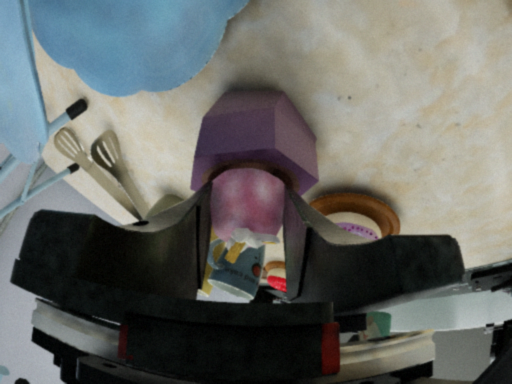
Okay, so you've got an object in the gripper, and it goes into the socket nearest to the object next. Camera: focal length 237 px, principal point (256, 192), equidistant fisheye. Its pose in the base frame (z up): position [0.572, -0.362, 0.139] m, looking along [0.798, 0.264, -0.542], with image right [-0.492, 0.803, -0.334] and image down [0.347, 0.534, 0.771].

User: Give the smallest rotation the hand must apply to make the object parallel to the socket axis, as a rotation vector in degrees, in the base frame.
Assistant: [-6, 10, -3]
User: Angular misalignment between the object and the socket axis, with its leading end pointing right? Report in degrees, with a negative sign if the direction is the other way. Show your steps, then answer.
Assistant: Leading end at (248, 193)
30 mm back along its center line: (245, 232)
If it were straight, that would be at (245, 236)
The difference has a component of 0.3 px left
At about 1.6 px/mm, that's 0.3 / 1.6 = 0.2 mm
Its back end leans asin(0.2 / 30) = 0° that way
So: 0
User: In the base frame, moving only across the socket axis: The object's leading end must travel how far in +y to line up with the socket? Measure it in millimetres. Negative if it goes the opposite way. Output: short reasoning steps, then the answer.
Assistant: Move right ≈ 1.1 mm, along [-0.45, 0.84, -0.30]
Move away from the camera ≈ 0.4 mm, along [0.89, 0.42, -0.15]
y: 1.1 × 0.84 + 0.4 × 0.42 = 1.1 mm
So: +1.1
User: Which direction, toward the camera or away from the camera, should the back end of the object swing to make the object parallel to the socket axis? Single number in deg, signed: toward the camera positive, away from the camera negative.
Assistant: -12
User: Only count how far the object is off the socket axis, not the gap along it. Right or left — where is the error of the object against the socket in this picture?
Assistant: Left
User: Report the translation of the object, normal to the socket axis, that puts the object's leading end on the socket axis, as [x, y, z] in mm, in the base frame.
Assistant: [-0.1, 1.1, -0.4]
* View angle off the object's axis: 54°
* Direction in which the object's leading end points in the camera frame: [0.04, -0.80, 0.60]
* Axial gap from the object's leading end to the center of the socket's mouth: 5.9 mm
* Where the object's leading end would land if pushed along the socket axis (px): (248, 185)
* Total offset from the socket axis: 1.1 mm
